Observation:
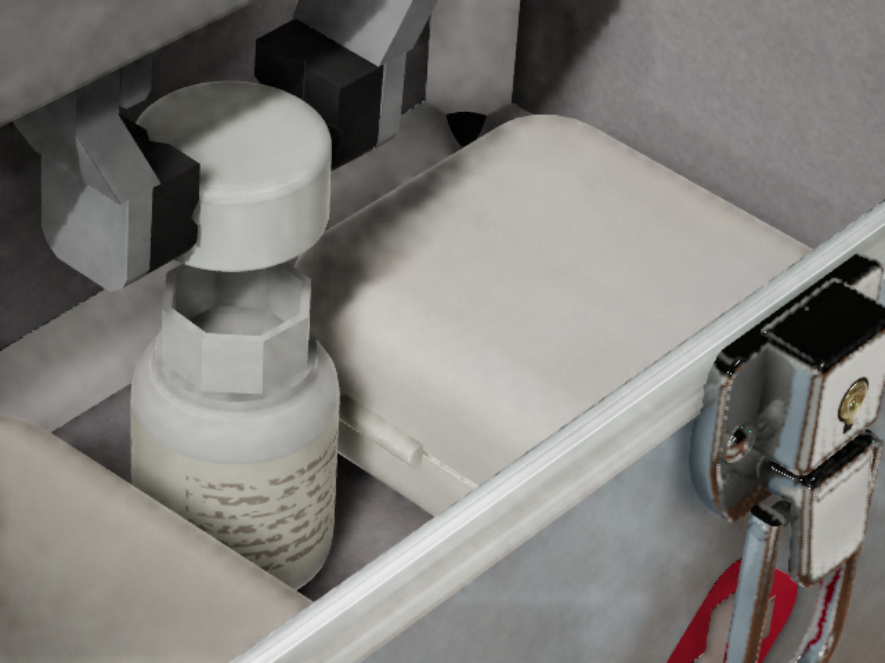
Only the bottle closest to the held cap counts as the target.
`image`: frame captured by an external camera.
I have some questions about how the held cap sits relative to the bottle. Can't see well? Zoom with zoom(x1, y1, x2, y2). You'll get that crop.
zoom(50, 100, 400, 450)
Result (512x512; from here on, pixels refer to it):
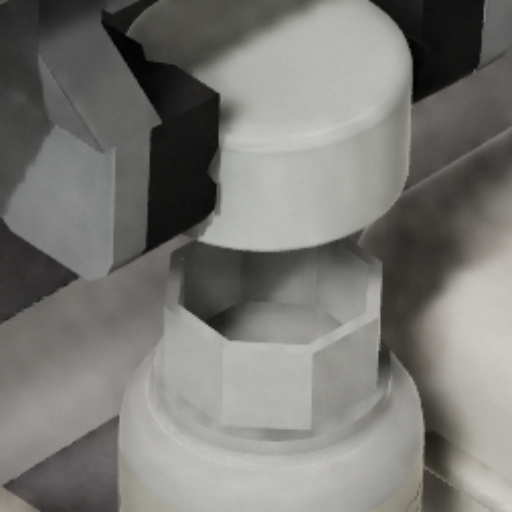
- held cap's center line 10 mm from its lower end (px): (265, 85)
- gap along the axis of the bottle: 20.1 mm
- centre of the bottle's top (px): (274, 284)
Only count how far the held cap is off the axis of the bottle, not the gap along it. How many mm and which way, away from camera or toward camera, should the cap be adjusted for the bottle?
5.4 mm away from the camera.
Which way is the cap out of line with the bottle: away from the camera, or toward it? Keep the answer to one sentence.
It is out of line toward the camera.
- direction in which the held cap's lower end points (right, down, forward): [-0.05, 0.77, 0.63]
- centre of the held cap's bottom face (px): (264, 164)
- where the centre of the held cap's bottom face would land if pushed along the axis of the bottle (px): (262, 315)
